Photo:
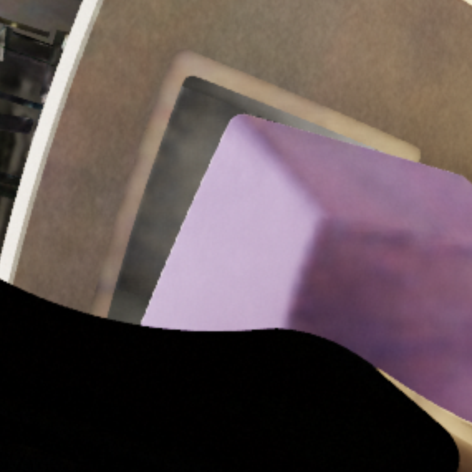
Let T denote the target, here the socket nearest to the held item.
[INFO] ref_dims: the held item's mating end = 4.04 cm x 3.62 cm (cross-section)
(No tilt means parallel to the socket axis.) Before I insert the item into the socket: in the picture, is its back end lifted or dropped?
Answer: Dropped
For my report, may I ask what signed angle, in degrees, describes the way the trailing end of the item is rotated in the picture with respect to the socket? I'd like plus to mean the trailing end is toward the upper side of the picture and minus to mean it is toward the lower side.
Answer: -23.3°
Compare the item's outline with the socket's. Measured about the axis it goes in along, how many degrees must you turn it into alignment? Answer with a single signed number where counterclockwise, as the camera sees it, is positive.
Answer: -3.6 degrees
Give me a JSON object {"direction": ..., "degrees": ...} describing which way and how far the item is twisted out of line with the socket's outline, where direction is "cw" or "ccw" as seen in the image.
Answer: {"direction": "ccw", "degrees": 3.6}
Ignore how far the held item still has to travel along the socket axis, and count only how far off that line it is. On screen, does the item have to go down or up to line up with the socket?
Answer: Down
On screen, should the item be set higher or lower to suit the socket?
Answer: lower
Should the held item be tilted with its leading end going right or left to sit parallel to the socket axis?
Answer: Right
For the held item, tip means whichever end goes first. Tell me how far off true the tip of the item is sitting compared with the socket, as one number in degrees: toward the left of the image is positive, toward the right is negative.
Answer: 3.8°
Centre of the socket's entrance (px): (256, 254)
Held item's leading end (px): (289, 280)
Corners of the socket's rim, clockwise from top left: (185, 72), (405, 159), (316, 397), (94, 360)
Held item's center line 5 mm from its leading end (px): (308, 307)
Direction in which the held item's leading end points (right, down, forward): [-0.52, -0.60, 0.61]
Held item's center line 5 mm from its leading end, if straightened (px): (306, 293)
